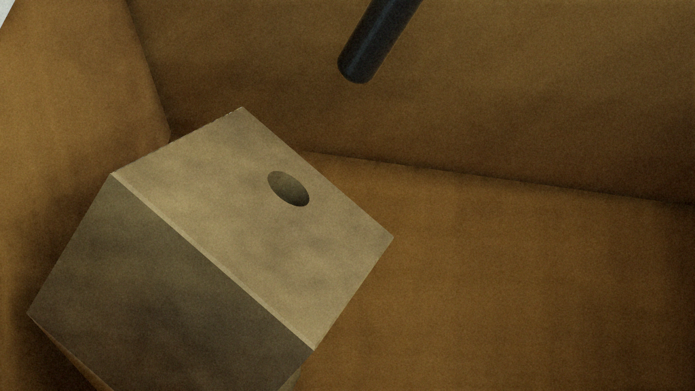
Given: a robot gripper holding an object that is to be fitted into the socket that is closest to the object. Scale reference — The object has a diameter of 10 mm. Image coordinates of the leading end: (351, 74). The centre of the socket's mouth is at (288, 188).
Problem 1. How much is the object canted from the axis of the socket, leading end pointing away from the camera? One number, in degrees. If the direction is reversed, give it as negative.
15.4

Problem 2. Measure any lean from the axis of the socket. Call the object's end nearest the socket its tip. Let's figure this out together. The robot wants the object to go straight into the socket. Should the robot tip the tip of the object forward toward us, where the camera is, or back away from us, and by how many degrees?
Forward toward us, 15.4 degrees.

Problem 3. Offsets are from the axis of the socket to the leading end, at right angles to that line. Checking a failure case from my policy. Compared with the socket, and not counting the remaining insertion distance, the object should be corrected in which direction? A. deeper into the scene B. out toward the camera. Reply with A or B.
B

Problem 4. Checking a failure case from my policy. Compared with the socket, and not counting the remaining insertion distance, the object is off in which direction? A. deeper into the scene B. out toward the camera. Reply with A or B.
A

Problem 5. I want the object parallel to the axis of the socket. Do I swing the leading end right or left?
left

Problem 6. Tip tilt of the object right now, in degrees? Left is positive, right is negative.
-4.0°
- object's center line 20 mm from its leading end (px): (389, 11)
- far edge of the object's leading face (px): (357, 65)
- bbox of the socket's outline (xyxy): [267, 170, 309, 206]
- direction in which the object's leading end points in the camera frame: [-0.43, 0.59, 0.69]

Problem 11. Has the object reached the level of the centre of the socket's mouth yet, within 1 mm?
no
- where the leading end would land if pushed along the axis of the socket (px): (280, 168)
